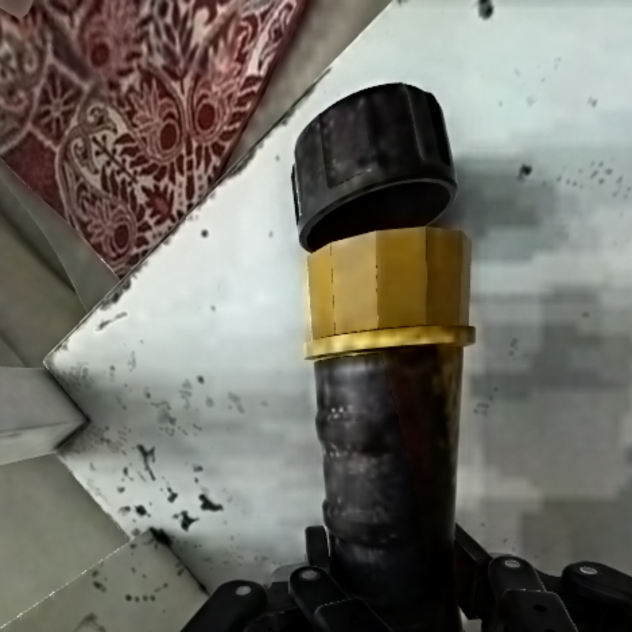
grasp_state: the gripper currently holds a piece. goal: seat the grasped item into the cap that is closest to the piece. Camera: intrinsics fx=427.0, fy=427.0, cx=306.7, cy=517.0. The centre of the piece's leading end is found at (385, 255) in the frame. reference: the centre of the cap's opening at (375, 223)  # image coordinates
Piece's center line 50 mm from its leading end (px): (388, 432)
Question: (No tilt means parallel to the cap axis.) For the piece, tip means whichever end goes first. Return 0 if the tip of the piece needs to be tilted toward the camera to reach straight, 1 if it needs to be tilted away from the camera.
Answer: 1
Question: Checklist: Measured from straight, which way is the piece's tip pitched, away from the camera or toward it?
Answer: The tip is pitched 2° toward the camera.
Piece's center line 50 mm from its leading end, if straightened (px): (413, 430)
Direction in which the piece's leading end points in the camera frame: [-0.08, -0.95, -0.30]
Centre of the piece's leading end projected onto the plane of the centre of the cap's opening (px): (374, 187)
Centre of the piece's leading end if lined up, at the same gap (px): (384, 279)
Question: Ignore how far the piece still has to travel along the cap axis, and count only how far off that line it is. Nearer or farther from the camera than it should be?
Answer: nearer
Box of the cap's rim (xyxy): [307, 181, 450, 254]
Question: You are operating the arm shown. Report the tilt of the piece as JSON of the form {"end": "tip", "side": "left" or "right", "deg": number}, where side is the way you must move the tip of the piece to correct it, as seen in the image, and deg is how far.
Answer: {"end": "tip", "side": "left", "deg": 9}
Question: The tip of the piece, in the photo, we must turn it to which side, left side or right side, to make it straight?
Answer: left
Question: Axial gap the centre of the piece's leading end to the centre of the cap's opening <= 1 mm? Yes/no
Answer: No
